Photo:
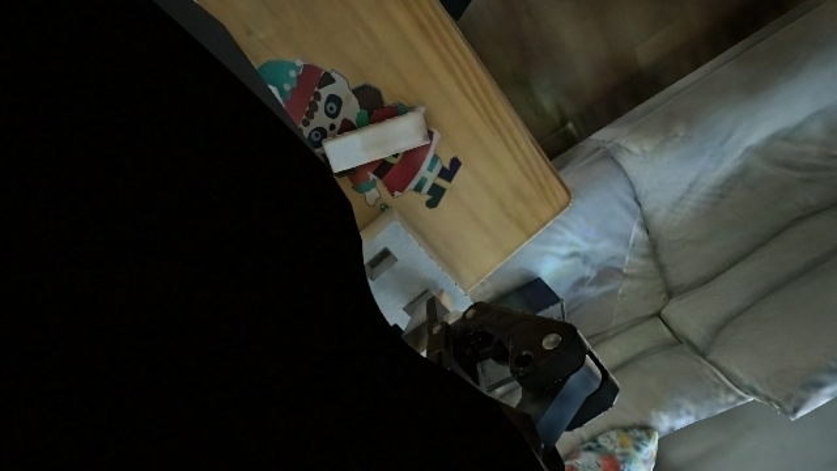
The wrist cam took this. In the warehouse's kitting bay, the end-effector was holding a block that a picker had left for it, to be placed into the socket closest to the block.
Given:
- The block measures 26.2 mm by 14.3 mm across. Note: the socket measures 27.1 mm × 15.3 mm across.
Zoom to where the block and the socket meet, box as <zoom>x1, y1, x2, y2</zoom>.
<zoom>350, 270, 520, 440</zoom>
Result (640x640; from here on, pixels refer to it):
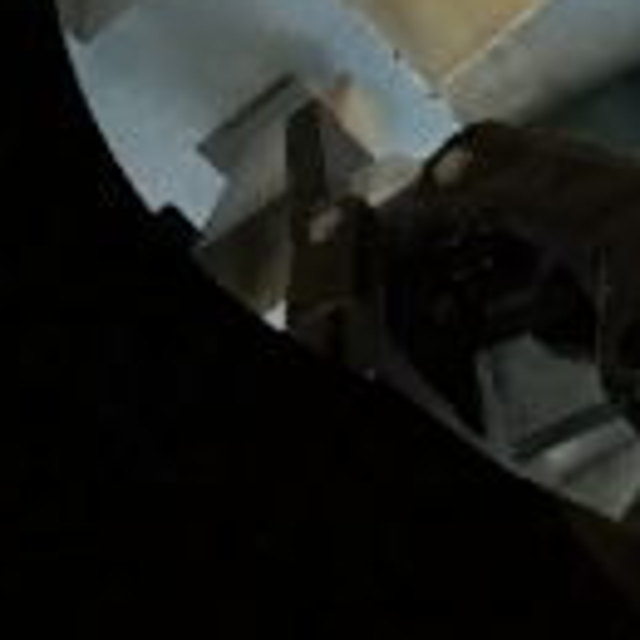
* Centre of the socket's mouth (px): (262, 131)
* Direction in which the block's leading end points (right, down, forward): [0.14, -0.04, 0.99]

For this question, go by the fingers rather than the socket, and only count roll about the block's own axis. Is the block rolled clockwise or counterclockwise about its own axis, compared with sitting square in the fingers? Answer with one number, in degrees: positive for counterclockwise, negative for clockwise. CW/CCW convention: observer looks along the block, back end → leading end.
-1

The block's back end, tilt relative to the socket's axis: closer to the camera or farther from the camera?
Closer

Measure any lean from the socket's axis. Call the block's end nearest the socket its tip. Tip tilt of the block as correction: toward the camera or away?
As correction, the tip should be tilted 22° toward the camera.
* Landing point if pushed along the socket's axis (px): (315, 120)
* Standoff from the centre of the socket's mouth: 4.2 mm

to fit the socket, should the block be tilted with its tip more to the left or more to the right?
left

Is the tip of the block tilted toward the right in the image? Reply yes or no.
yes
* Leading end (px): (319, 130)

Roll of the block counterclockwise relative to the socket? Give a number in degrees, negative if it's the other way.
-3
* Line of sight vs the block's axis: 15 deg
